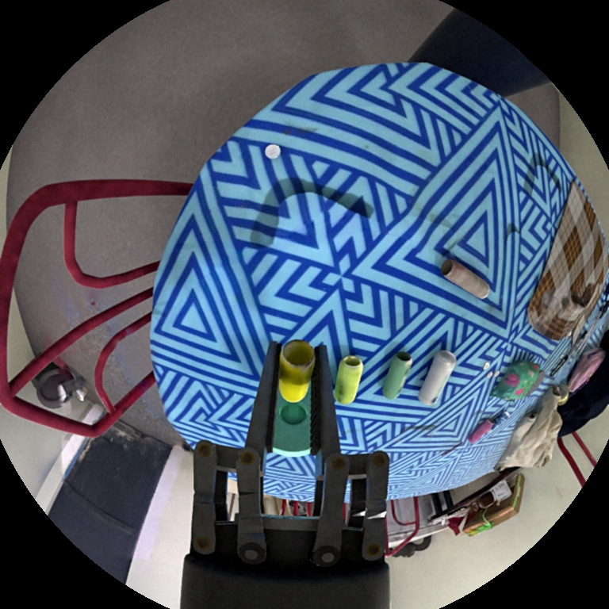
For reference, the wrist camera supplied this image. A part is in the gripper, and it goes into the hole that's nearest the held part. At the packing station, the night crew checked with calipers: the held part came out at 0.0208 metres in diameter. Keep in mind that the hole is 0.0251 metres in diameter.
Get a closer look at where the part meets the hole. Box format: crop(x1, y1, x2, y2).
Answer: crop(240, 310, 360, 430)
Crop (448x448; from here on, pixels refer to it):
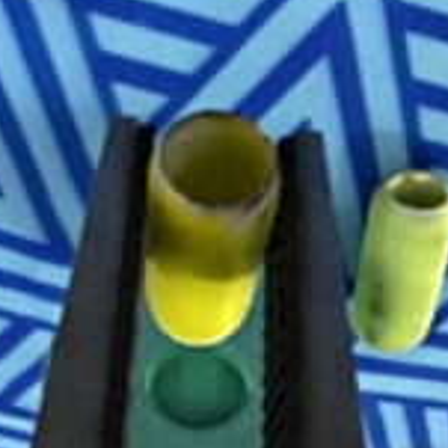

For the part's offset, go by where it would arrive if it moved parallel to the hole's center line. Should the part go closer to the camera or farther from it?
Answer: Closer

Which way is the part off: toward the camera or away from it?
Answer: Away from the camera, 3.2 mm.

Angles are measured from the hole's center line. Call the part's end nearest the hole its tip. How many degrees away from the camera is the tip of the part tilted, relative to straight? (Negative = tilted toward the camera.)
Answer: 4.6°

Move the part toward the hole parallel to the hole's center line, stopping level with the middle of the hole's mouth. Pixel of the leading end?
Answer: (197, 369)

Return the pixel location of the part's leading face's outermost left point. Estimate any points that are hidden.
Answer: (152, 302)

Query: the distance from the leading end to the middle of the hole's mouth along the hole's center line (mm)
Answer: 35.3 mm

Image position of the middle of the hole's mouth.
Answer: (198, 381)

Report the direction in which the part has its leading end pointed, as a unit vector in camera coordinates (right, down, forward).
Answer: [-0.09, 0.70, 0.71]

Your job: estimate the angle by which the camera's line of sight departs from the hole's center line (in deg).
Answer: 22.0°

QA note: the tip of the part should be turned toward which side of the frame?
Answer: Right

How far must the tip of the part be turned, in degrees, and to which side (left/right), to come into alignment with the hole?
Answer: 3.0 degrees, right

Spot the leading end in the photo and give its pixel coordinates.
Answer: (197, 304)
